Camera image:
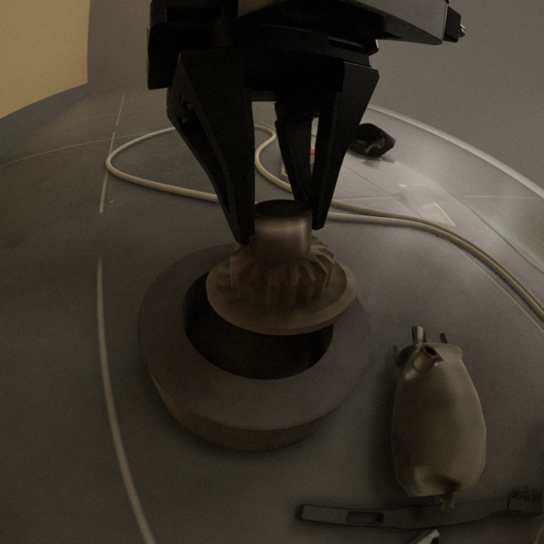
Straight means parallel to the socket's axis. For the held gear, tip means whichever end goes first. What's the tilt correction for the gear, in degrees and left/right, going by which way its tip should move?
10° left
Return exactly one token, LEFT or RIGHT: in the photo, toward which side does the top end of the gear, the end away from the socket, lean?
LEFT
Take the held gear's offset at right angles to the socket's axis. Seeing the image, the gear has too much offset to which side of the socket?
The right
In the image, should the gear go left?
Yes
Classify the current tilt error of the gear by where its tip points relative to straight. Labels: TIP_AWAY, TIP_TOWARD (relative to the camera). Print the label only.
TIP_TOWARD
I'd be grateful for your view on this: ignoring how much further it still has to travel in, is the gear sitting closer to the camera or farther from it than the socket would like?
farther
